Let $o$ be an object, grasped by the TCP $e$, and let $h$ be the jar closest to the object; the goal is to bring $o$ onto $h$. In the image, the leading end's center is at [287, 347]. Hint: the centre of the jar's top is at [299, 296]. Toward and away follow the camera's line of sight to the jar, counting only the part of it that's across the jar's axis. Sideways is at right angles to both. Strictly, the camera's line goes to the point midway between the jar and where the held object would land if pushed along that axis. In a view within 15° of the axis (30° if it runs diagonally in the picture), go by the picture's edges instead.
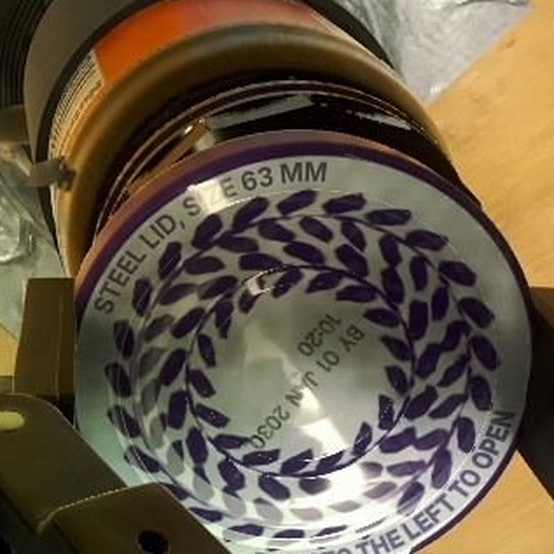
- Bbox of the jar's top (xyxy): [102, 106, 494, 468]
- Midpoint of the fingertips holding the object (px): [276, 328]
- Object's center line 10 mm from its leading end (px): [302, 378]
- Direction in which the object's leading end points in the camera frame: [-0.01, -0.23, 0.97]
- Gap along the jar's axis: 6.4 mm
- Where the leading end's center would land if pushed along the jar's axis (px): [277, 327]
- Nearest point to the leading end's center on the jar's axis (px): [310, 315]
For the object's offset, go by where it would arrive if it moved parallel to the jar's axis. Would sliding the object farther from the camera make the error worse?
Yes
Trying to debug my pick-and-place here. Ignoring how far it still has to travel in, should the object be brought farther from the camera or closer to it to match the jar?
Closer
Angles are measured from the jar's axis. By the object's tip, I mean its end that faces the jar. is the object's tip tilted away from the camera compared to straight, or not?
yes
